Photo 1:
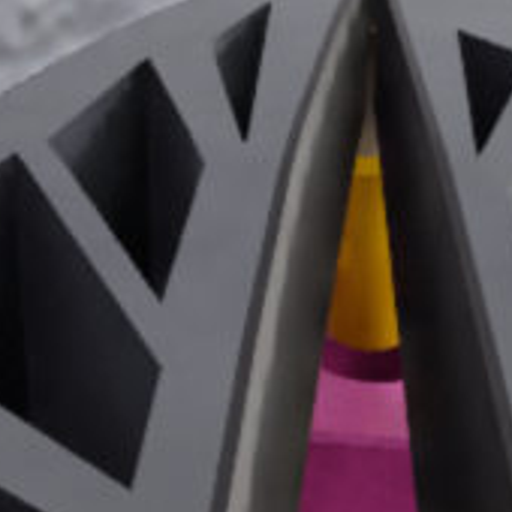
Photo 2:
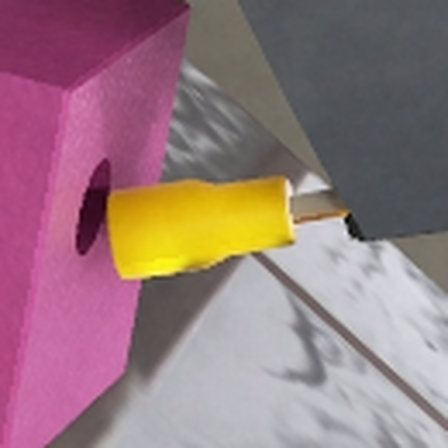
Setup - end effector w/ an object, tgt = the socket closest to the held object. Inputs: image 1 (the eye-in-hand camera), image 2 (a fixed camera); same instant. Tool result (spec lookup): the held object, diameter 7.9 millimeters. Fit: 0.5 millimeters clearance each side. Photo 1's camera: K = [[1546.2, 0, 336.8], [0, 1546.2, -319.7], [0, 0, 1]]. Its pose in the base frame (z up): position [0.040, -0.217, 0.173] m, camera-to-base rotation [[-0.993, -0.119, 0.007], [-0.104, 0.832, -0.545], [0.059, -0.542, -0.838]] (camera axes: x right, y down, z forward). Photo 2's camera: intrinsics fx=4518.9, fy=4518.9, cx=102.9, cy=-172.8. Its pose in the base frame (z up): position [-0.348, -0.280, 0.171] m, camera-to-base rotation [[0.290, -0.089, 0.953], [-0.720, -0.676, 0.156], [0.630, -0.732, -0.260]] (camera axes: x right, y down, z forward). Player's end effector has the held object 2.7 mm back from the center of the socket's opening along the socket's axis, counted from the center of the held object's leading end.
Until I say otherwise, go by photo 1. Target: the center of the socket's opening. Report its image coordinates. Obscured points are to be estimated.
(362, 359)
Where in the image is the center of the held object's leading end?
(371, 317)
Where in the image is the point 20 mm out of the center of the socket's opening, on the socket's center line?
(392, 104)
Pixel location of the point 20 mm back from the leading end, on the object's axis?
(366, 100)
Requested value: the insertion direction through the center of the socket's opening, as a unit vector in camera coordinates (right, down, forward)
[-0.12, 0.99, -0.06]
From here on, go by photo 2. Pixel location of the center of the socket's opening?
(93, 207)
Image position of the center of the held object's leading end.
(116, 235)
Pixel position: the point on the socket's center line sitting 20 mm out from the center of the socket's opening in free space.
(307, 264)
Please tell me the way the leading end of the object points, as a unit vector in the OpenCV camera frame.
[-0.97, 0.16, 0.17]
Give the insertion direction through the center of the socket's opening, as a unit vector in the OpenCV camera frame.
[-0.94, -0.23, 0.26]
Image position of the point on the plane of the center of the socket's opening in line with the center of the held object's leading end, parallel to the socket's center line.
(88, 228)
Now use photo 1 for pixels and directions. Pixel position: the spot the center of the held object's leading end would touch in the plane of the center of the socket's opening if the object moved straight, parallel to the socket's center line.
(367, 351)
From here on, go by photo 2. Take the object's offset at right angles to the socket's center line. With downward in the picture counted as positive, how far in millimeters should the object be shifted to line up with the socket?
-1.9 mm
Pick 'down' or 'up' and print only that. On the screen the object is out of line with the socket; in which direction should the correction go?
up
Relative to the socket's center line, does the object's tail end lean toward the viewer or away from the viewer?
Away
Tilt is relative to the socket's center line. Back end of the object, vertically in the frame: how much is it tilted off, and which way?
23°, up
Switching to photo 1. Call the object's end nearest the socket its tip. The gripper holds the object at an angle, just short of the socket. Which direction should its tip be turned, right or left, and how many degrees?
Left, 7 degrees
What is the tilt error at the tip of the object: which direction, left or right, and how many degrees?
Right, 7°
